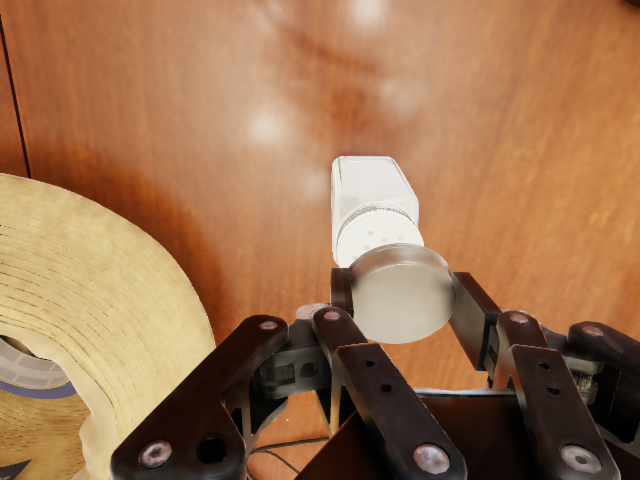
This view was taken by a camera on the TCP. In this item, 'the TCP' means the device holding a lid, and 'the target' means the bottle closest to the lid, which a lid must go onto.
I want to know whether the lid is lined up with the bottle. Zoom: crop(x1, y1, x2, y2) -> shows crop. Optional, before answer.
crop(320, 180, 500, 360)
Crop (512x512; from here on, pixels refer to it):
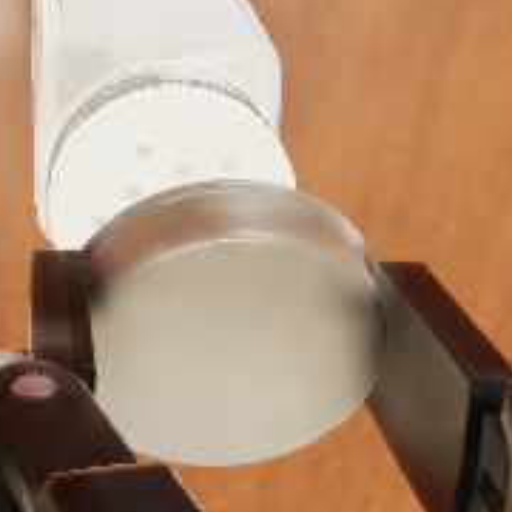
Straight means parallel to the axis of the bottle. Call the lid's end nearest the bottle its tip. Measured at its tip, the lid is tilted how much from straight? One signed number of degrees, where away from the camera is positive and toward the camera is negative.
-9°
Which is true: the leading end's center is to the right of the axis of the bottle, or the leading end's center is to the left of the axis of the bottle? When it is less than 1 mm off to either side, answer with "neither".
right
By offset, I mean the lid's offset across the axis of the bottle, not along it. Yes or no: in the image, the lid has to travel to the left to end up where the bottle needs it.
Yes
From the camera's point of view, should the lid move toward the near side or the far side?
Toward the near side.
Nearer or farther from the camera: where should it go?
nearer
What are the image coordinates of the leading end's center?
(215, 303)
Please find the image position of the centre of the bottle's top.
(172, 212)
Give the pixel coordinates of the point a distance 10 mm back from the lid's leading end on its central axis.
(226, 351)
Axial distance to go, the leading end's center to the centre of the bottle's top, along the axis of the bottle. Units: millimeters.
23 mm
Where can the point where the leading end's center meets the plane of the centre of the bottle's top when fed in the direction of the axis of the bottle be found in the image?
(194, 230)
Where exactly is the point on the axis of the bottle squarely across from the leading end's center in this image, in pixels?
(191, 283)
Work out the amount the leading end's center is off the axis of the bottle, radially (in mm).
5 mm
